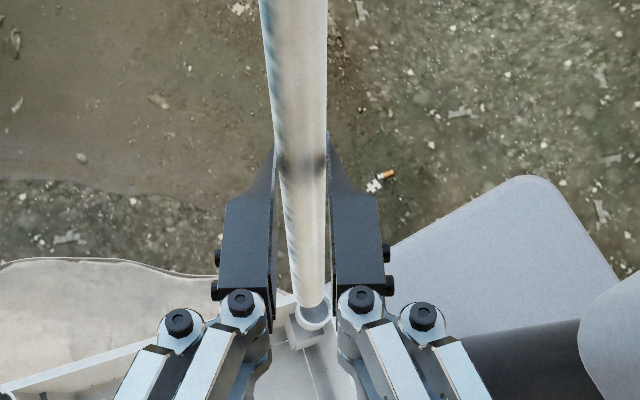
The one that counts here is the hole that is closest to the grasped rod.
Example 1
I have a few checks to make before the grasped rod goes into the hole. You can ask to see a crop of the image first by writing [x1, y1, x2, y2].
[260, 220, 360, 320]
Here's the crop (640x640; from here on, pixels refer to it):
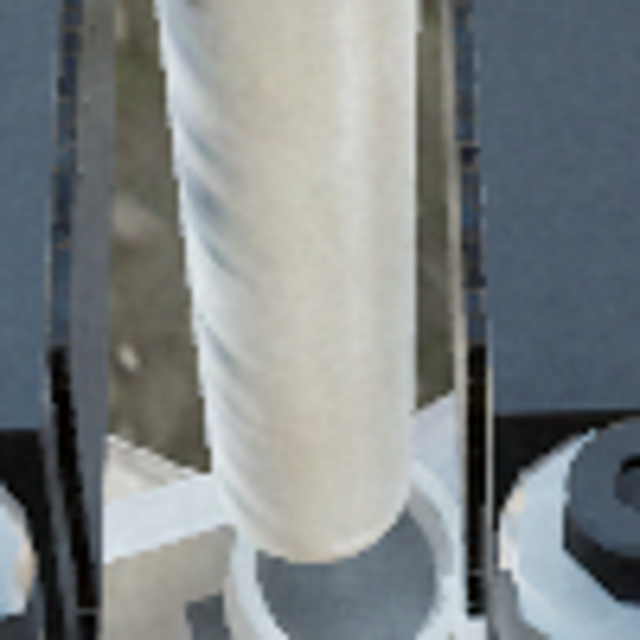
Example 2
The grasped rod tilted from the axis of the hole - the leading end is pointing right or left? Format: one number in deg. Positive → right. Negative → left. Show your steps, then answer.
Leading end at (313,469)
50 mm back along its center line: (298,193)
If it were straight, that would be at (350,375)
The difference has a component of 51.4 px left
At about 16.57 px/mm, that's 51.4 / 16.57 = 3.1 mm
Its upper end leans asin(3.1 / 50) = 4° that way, so its leading end points right
Final answer: 4
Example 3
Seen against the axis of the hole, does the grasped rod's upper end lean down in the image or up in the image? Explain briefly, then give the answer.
Leading end at (313,469)
50 mm back along its center line: (298,193)
If it were straight, that would be at (350,375)
The difference has a component of 184.5 px up in the image
At about 16.46 px/mm, that's 184.5 / 16.46 = 11.2 mm
Its upper end leans asin(11.2 / 50) = 13° that way, so its leading end points down in the image
Final answer: up
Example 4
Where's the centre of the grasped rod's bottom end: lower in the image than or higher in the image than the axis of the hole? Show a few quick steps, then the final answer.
Leading end at (313,469), hole at (353,563)
Gap along the axis ≈ 20.8 mm
Pushed straight in, it lands at (301,499)
Its miss has a component of 63.1 px up in the image
Scale that way ≈ 13.19 px/mm
Offset = 63.1 / 13.19 = 4.8 mm
Final answer: higher
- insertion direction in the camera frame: [-0.06, 0.25, 0.97]
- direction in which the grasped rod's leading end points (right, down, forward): [0.00, 0.46, 0.89]
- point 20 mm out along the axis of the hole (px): (368,537)
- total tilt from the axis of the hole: 13°
